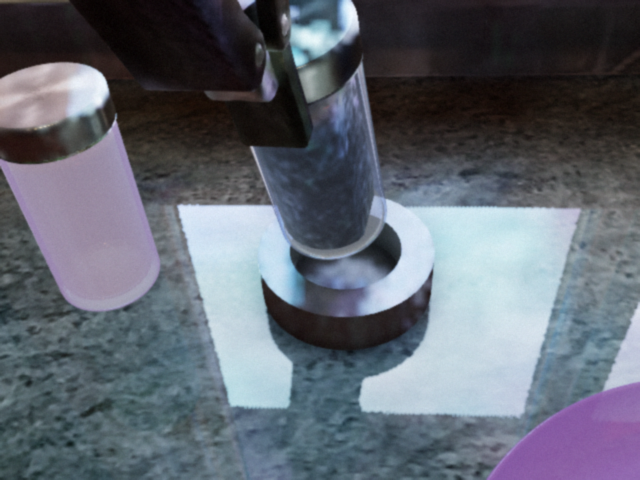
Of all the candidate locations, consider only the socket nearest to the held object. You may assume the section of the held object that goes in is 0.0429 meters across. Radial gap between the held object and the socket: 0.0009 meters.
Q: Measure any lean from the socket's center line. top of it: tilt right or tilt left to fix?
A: right

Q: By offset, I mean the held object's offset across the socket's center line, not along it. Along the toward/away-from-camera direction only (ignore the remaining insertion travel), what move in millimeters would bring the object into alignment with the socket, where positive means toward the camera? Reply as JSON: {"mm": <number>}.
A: {"mm": 8}

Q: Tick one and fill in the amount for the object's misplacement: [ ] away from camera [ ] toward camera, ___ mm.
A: Away from camera, 8 mm

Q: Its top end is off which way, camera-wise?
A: Toward the camera.

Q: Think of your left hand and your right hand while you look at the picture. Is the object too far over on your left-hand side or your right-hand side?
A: It's too far over on the left-hand side.

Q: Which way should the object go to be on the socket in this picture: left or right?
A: right

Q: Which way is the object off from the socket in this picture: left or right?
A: left
